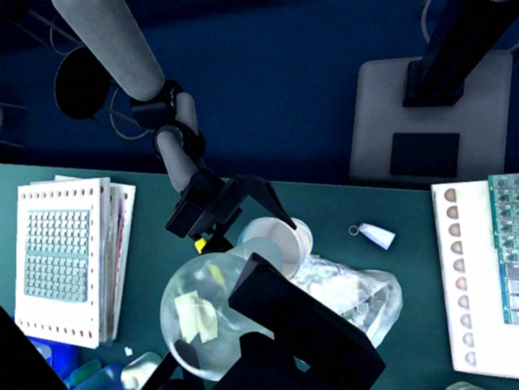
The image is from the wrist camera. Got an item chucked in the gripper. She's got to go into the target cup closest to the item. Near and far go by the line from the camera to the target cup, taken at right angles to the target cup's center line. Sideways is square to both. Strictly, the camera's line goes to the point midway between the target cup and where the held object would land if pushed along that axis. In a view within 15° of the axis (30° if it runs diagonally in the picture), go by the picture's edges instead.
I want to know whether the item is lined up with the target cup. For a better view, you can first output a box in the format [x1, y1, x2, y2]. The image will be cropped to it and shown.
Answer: [120, 150, 360, 390]
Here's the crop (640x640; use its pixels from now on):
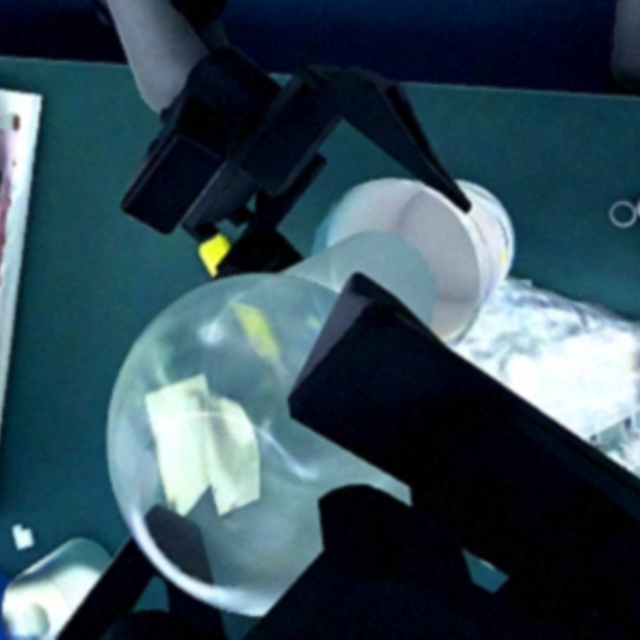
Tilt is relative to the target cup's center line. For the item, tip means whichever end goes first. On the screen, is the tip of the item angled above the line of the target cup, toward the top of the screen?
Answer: Yes
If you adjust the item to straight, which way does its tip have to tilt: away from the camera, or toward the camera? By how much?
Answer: Toward the camera, 3.9 degrees
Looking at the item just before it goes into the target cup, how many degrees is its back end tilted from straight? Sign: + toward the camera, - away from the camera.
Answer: +3.9°
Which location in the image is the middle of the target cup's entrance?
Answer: (391, 272)
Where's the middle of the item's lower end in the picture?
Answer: (376, 289)
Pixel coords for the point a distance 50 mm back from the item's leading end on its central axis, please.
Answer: (347, 328)
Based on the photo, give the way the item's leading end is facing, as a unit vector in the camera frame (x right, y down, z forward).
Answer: [0.22, -0.05, 0.97]
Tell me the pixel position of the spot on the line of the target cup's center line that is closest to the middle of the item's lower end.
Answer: (373, 281)
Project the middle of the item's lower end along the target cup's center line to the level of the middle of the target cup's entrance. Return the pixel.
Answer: (394, 280)
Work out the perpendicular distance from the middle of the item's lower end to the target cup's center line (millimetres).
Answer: 4 mm
